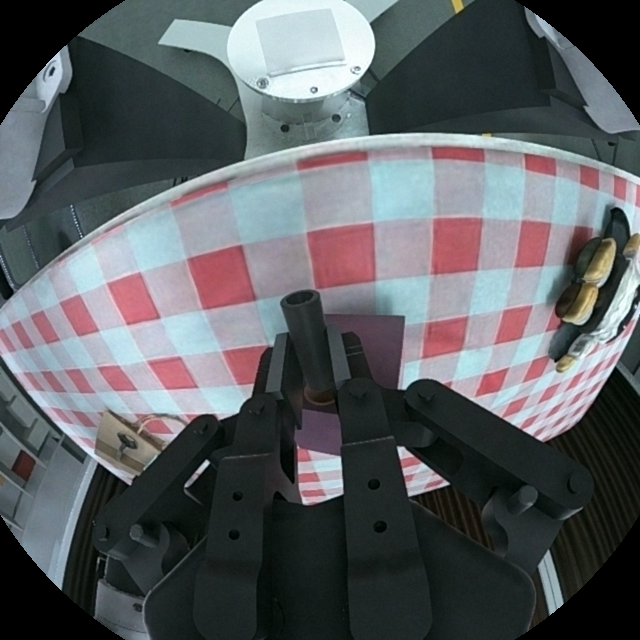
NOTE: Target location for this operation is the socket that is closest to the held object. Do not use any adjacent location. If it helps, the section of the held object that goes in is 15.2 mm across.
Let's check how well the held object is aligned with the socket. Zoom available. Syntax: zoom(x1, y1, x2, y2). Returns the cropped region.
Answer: zoom(200, 250, 400, 450)
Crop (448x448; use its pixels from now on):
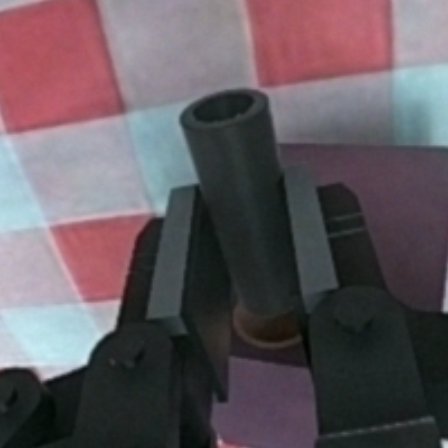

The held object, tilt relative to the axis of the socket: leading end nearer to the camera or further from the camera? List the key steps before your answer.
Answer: Leading end at (272, 295)
30 mm back along its center line: (241, 178)
If it were straight, that would be at (241, 185)
The difference has a component of 7.8 px further from the camera
At about 3.15 px/mm, that's 7.8 / 3.15 = 2.5 mm
Its tail end leans asin(2.5 / 30) = 5° that way, so its leading end points nearer to the camera
Answer: nearer
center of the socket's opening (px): (277, 311)
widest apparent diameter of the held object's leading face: 65 px
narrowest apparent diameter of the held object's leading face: 43 px
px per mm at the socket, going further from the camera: 3.4
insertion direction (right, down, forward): [0.19, 0.81, 0.55]
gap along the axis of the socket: 5.4 mm
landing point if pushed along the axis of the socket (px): (276, 311)
